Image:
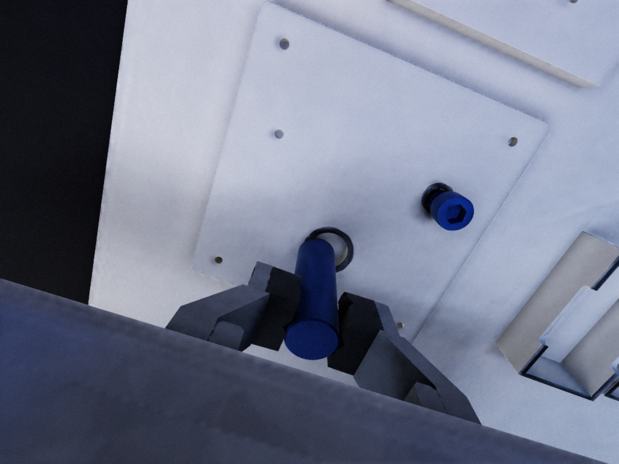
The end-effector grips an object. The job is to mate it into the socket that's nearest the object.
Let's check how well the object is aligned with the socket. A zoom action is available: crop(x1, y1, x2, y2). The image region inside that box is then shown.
crop(240, 190, 400, 350)
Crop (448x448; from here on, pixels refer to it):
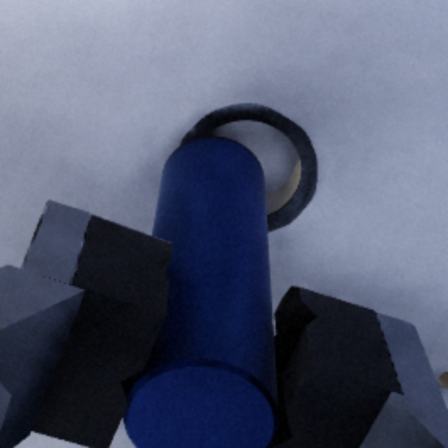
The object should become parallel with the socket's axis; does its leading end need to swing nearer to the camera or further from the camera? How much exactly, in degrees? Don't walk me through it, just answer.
Further, 4°
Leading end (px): [213, 180]
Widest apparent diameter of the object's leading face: 103 px
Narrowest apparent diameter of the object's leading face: 89 px
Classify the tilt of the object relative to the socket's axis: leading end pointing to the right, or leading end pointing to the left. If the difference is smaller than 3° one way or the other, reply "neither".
neither
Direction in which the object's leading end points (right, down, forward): [0.04, -0.43, 0.90]
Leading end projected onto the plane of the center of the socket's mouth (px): [213, 171]
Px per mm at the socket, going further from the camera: 5.9
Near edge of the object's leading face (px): [214, 134]
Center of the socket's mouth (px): [246, 171]
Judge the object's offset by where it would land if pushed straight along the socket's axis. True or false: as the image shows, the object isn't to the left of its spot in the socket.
False
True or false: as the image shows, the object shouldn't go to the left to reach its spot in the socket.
True
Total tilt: 4°
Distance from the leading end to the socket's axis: 0.0050 m
